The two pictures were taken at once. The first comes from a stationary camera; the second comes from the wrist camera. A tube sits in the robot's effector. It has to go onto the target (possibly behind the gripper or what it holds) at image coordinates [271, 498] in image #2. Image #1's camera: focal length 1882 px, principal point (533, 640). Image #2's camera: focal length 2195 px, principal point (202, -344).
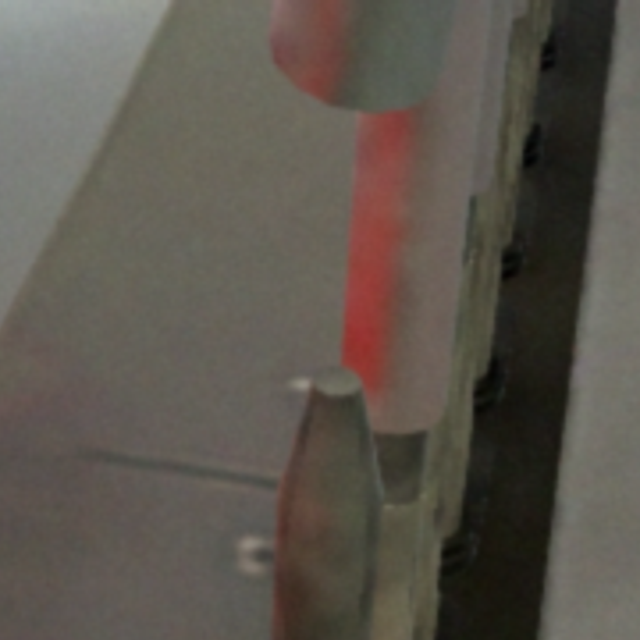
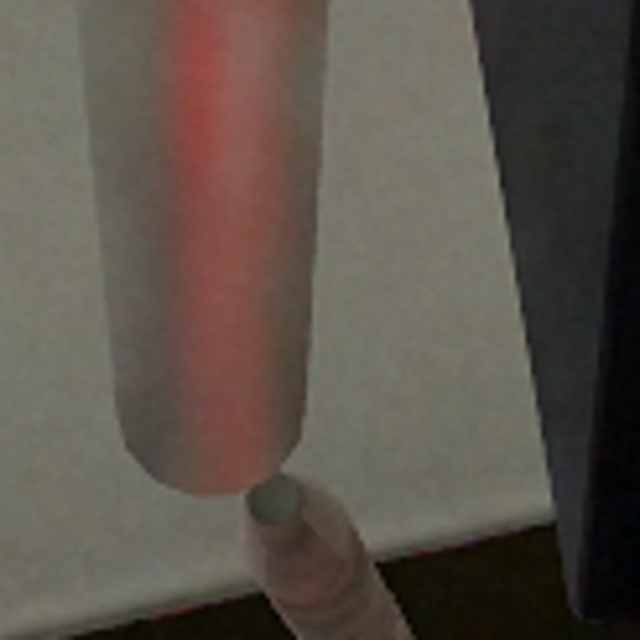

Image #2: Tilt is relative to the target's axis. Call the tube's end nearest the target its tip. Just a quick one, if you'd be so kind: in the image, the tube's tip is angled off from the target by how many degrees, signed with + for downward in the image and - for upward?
+9°
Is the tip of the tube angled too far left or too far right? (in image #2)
Too far left
